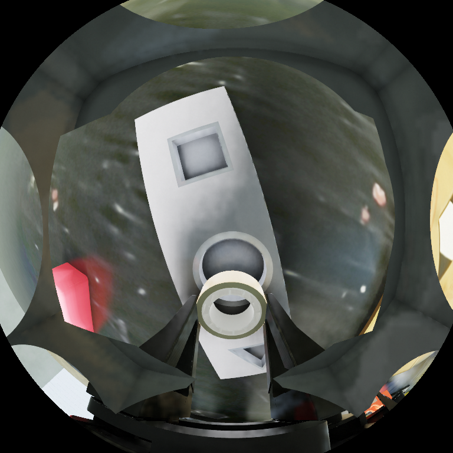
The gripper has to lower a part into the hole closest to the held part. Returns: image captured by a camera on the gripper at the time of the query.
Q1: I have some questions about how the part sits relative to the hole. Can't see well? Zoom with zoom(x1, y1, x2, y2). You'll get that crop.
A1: zoom(110, 200, 290, 380)
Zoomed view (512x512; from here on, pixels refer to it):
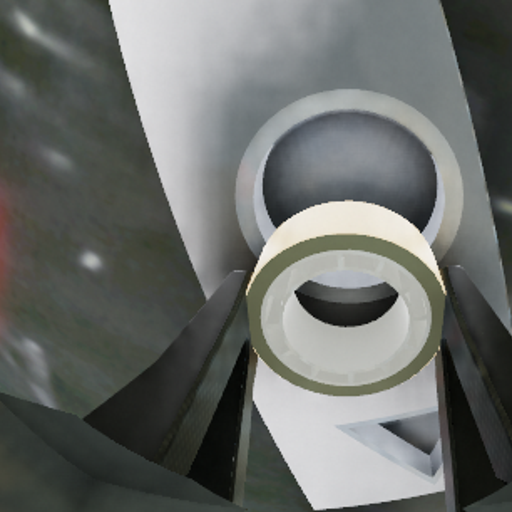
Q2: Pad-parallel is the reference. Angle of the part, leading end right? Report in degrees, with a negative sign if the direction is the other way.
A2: 0.3
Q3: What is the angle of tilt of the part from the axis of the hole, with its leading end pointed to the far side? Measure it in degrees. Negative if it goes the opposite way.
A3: -0.3
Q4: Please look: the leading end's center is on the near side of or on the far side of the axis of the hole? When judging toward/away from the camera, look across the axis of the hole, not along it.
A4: far side
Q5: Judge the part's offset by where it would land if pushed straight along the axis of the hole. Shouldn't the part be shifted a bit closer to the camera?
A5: Yes
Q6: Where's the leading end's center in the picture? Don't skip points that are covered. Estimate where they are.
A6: [347, 283]
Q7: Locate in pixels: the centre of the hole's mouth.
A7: [348, 204]
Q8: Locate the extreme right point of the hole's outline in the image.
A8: [444, 208]
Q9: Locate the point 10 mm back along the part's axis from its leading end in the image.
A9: [346, 305]
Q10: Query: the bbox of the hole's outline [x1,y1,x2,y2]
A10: [254, 109, 444, 288]
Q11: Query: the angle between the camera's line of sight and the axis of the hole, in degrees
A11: 20.1 deg
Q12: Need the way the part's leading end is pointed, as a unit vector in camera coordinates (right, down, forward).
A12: [0.04, -0.09, 1.00]
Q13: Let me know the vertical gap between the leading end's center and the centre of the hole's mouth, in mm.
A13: 1 mm
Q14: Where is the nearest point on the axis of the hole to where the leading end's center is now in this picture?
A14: [348, 206]
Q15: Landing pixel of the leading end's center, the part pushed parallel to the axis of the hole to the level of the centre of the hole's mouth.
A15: [347, 281]
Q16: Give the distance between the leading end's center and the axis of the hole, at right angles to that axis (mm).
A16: 20 mm
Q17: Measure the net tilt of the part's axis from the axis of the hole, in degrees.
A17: 0.9 deg
